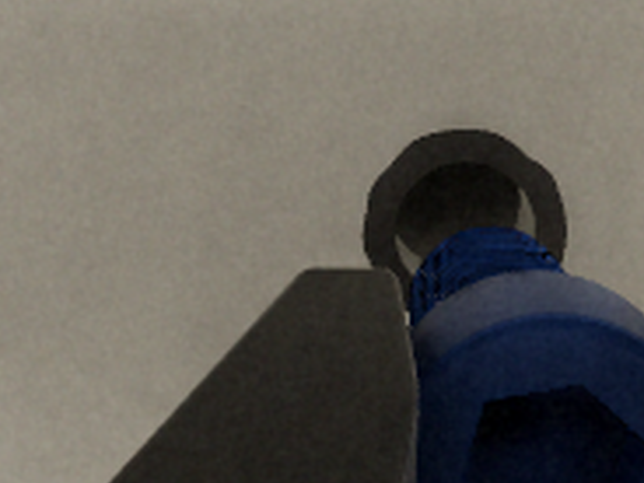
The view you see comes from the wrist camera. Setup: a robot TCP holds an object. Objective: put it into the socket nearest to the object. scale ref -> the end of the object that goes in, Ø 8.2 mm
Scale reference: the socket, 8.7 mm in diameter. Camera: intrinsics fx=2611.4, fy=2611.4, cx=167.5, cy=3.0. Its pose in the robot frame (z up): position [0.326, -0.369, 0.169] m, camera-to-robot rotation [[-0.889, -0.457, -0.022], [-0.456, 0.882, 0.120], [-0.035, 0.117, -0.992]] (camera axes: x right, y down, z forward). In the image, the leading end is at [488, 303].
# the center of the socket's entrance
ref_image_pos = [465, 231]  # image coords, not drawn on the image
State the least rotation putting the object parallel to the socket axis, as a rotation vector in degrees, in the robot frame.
[0, 0, 0]
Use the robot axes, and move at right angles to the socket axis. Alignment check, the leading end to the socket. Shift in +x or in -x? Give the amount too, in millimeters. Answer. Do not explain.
-x, 3 mm
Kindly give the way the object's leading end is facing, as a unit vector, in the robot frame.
[0.00, 0.00, -1.00]
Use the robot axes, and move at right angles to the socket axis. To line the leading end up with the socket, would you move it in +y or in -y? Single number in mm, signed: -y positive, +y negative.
-2
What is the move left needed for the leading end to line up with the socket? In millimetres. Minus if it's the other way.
-1
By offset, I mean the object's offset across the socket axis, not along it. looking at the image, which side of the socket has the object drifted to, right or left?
left
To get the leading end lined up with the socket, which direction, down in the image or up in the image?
down
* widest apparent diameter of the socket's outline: 141 px
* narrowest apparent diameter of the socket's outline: 137 px
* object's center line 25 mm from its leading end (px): [542, 446]
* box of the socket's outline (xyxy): [394, 161, 535, 299]
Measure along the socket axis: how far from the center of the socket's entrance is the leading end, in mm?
Unclear when looking along the axis: roughly 23 to 41 mm. A look from the side would settle it.
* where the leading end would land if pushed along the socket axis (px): [442, 179]
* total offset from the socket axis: 4 mm
